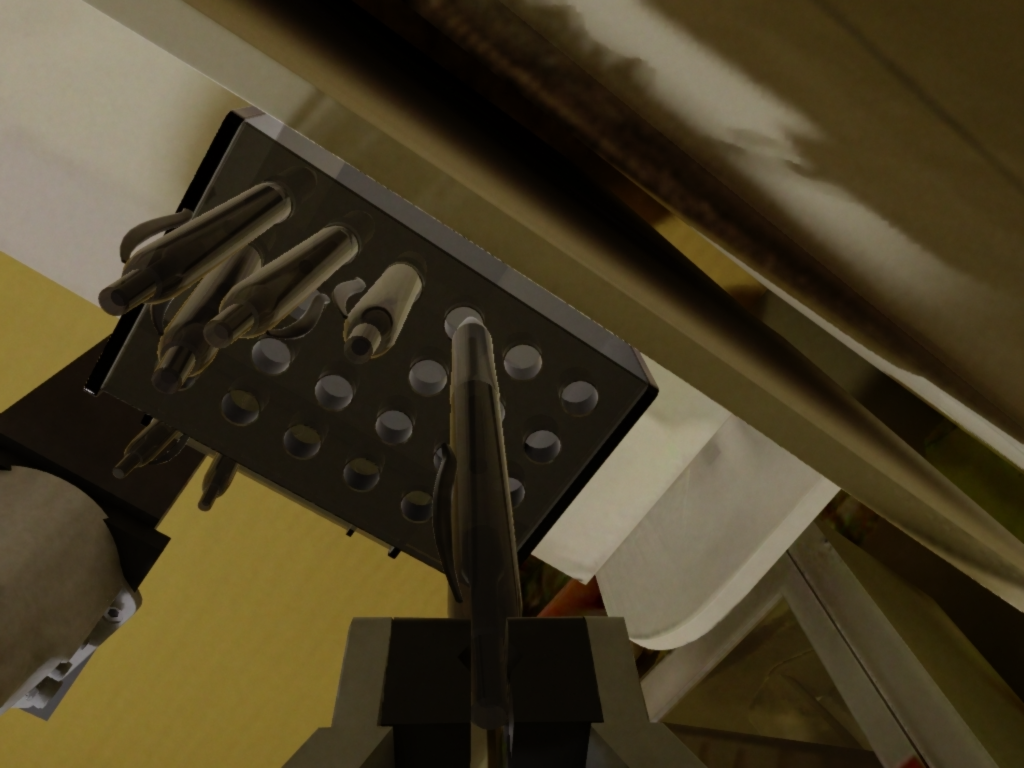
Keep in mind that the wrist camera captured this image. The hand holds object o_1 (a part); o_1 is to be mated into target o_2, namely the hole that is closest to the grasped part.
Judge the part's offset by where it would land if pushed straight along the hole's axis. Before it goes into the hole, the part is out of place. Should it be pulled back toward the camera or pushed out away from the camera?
Pushed out
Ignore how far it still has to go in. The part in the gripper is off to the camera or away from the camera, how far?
To the camera, 1.8 mm.
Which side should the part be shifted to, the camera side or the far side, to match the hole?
The far side, 1.8 mm.
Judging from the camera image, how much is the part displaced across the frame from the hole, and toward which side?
2.0 mm toward the right
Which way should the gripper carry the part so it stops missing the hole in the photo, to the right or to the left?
It should carry it to the left.
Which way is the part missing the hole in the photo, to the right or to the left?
It's missing it to the right.
